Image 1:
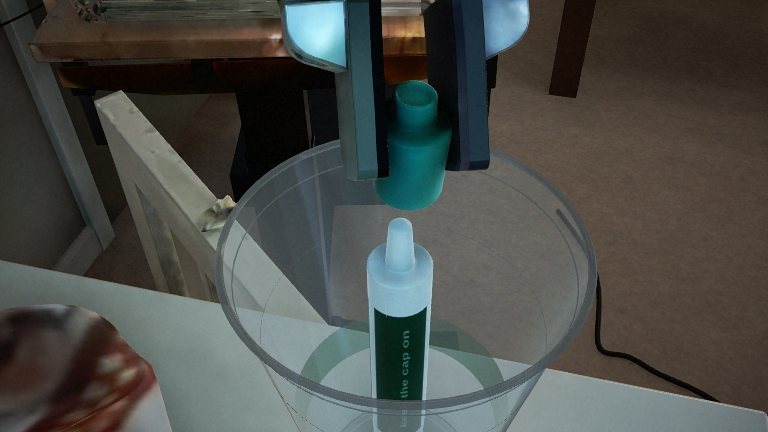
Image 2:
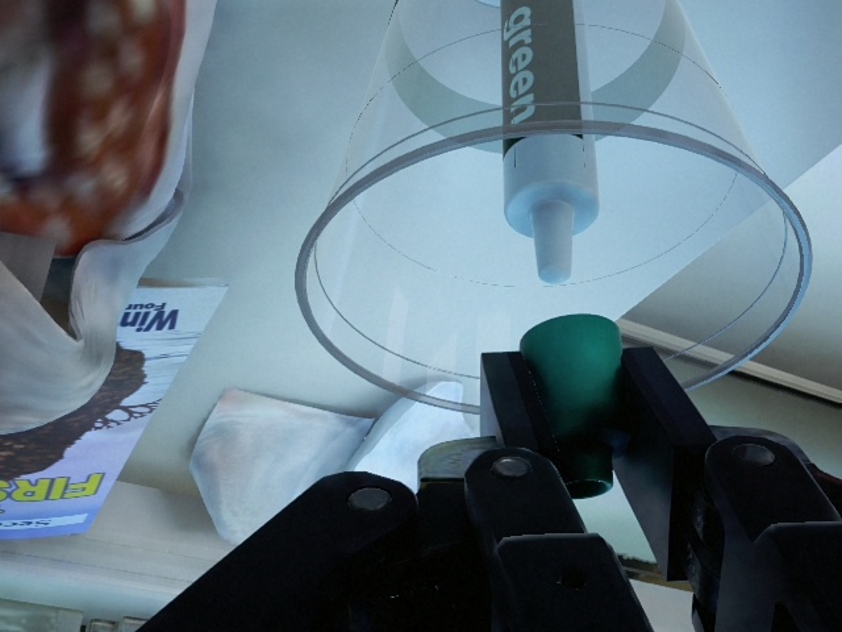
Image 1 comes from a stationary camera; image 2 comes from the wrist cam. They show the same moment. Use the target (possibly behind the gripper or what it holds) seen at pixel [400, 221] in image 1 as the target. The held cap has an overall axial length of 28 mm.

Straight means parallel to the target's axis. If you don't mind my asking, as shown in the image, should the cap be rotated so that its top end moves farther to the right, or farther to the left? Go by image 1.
Its top end should move 3° farther to the left.
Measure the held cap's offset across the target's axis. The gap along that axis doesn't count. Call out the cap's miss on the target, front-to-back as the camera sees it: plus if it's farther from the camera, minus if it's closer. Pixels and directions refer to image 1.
+1 mm
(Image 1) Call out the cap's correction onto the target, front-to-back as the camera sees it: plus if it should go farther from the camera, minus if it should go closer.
-1 mm
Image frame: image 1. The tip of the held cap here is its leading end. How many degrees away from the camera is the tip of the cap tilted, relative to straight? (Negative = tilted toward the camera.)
4°
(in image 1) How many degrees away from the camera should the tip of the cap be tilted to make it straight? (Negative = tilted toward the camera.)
-4°
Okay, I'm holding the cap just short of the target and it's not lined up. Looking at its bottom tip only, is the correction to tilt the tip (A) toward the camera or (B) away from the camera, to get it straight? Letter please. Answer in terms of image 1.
A
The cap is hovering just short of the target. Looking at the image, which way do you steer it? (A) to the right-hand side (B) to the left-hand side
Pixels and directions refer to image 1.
B
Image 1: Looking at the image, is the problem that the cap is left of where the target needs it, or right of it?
It's right of it.
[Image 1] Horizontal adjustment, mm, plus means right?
-1 mm
